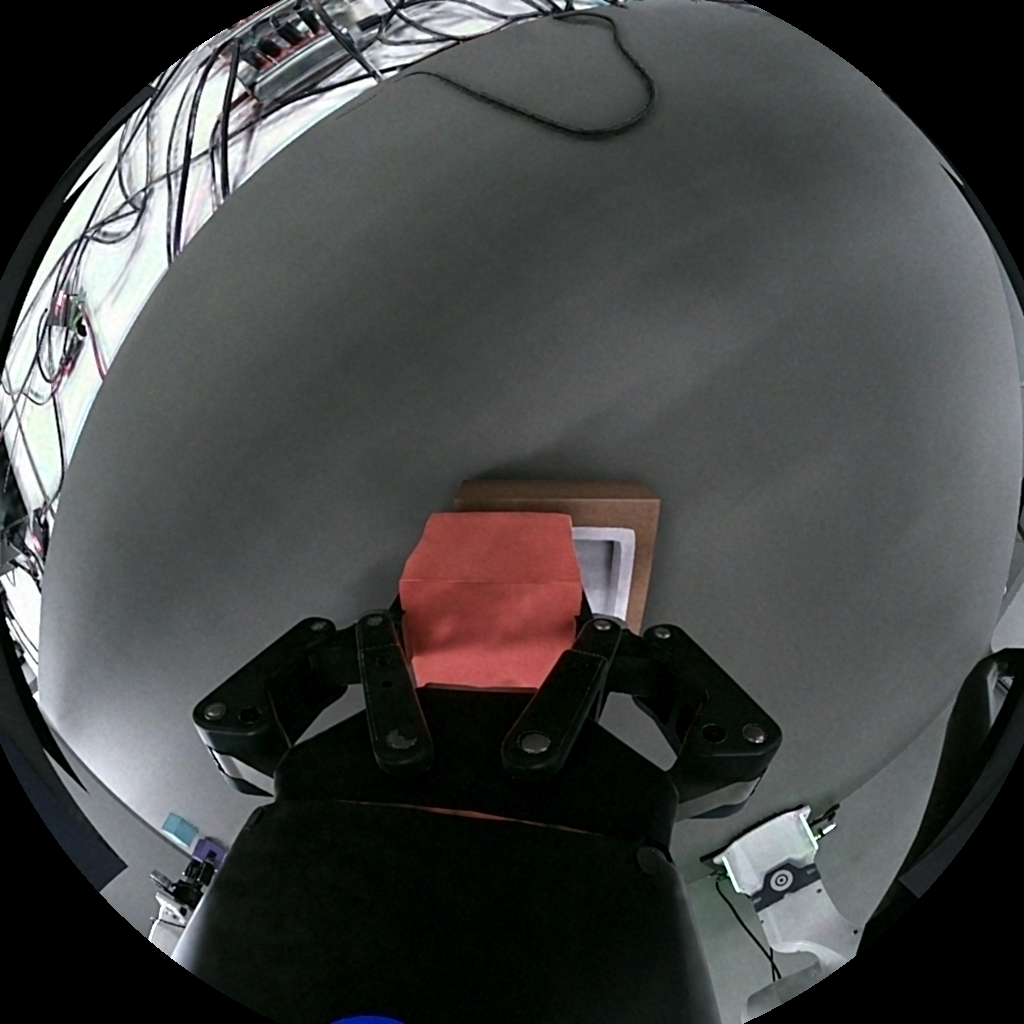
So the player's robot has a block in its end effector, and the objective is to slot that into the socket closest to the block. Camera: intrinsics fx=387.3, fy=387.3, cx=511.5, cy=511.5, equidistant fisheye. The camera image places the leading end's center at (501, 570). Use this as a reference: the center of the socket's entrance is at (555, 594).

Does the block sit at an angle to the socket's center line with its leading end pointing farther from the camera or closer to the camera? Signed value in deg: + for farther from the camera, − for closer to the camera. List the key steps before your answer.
If it were straight, the block would be seen about 27° from end-on
It's seen about 30° from end-on
Its back end leans 30 - 27 = 3° farther from the camera, so its leading end points closer to the camera
Final answer: -3
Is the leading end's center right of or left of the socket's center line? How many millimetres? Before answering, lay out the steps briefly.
Leading end at (501, 570), socket at (555, 594)
Gap along the axis ≈ 5.8 mm
Pushed straight in, it lands at (502, 565)
Its miss has a component of 50.2 px left
Scale that way ≈ 1.99 px/mm
Offset = 50.2 / 1.99 = 25.2 mm
Final answer: 25.2 mm left
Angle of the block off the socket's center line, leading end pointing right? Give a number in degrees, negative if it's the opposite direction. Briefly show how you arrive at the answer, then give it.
Leading end at (501, 570)
50 mm back along its center line: (497, 637)
If it were straight, that would be at (499, 632)
The difference has a component of 2.4 px left
At about 2.72 px/mm, that's 2.4 / 2.72 = 0.9 mm
Its back end leans asin(0.9 / 50) = 1° that way, so its leading end points right
Final answer: 1
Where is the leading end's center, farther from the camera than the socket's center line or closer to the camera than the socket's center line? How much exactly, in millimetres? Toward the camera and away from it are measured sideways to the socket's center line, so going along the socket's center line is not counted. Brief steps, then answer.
Leading end at (501, 570), socket at (555, 594)
Gap along the axis ≈ 5.8 mm
Pushed straight in, it lands at (502, 565)
Its miss has a component of 34.2 px closer to the camera
Scale that way ≈ 1.74 px/mm
Offset = 34.2 / 1.74 = 19.7 mm
Final answer: 19.7 mm closer
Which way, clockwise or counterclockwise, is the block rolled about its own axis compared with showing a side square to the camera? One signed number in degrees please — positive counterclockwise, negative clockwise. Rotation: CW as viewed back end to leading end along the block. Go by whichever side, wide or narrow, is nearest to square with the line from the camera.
4
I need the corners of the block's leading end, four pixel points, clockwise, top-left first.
(429, 511), (573, 512), (565, 621), (439, 619)
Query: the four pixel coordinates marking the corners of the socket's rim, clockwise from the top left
(489, 539), (624, 538), (610, 640), (491, 642)
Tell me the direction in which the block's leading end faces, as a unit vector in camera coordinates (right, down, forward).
[0.01, -0.36, 0.93]
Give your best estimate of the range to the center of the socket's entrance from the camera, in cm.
20.1 cm
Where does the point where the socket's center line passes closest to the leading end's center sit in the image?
(556, 600)
